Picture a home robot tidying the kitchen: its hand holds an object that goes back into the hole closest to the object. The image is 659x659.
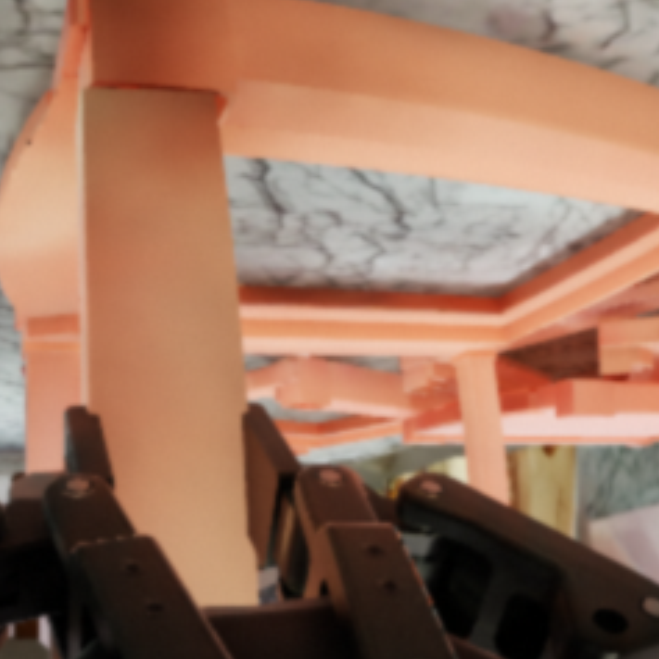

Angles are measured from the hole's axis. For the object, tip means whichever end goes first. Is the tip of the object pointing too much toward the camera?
No
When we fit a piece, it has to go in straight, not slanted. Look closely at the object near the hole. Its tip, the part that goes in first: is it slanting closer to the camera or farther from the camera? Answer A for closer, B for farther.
B
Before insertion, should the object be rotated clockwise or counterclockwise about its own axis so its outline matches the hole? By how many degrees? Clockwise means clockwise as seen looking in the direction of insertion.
Clockwise, 3.8°
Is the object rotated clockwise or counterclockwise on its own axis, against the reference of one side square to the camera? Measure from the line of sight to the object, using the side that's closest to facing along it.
Clockwise
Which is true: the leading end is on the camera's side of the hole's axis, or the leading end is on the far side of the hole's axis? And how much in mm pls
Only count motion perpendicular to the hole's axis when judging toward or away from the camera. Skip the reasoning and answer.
Camera's side, 2 mm
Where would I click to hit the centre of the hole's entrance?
(157, 110)
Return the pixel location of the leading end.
(144, 110)
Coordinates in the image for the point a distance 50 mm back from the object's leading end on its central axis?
(155, 281)
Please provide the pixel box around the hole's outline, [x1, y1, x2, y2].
[85, 84, 232, 134]
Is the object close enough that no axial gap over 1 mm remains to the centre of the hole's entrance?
Yes
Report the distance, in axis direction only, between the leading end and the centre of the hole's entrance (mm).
1 mm
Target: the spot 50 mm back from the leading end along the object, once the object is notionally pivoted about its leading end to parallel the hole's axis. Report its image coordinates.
(154, 284)
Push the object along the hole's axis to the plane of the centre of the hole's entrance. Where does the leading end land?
(144, 107)
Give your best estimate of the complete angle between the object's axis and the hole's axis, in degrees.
2.0°
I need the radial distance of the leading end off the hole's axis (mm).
4 mm
